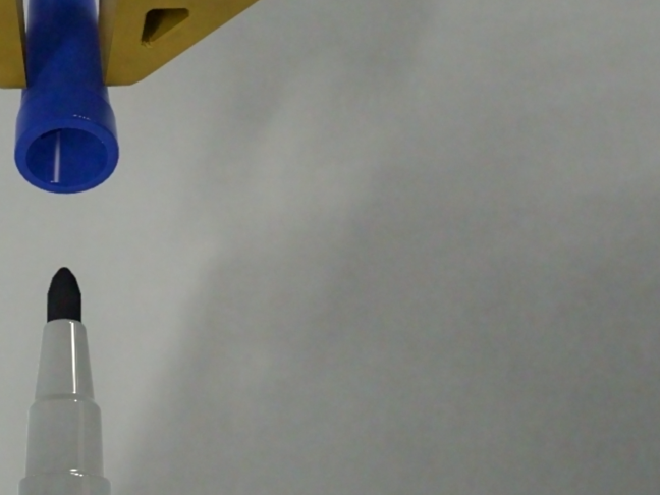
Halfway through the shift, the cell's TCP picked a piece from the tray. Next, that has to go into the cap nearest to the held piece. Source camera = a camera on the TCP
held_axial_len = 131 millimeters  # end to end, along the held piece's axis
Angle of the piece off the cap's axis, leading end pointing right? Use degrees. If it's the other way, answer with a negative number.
1
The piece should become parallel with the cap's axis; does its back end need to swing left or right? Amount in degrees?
1 degree right
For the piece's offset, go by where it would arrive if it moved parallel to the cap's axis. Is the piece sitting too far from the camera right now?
Yes
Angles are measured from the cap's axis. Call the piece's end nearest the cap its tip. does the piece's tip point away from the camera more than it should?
no
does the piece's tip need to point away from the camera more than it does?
yes
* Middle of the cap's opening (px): (66, 159)
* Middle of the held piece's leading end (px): (64, 268)
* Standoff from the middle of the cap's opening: 11.6 mm
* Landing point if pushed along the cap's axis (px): (62, 201)
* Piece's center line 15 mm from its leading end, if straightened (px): (66, 366)
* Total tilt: 9 degrees
